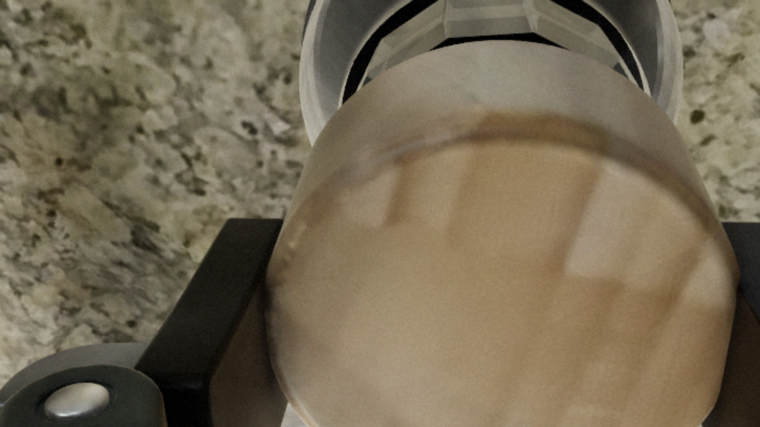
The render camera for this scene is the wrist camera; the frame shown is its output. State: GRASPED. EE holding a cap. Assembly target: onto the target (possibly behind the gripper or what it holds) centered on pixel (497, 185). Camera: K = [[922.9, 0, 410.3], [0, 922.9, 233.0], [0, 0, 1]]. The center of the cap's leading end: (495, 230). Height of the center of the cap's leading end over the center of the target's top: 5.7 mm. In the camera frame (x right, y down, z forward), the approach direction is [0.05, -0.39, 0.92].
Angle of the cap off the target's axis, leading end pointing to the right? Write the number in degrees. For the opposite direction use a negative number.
1.5
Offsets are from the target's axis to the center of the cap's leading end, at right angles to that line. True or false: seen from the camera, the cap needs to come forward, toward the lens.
True
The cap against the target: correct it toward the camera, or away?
toward the camera
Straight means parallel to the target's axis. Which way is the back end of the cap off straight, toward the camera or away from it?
Away from the camera, by 7.8°.
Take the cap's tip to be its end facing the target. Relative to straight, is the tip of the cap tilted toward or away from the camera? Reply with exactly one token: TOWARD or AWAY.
TOWARD
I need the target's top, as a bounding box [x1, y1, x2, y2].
[331, 17, 665, 330]
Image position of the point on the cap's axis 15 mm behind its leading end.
(497, 301)
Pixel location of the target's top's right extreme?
(669, 170)
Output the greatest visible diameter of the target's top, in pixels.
336
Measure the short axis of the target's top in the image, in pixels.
312
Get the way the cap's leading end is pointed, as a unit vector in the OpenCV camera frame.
[0.07, -0.51, 0.86]
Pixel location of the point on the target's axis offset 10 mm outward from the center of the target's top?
(500, 214)
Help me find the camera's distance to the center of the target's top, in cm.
11.8 cm
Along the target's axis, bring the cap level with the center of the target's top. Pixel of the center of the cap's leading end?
(494, 213)
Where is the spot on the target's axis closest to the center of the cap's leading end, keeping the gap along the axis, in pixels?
(498, 201)
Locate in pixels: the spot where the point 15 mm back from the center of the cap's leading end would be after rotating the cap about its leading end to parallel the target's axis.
(499, 284)
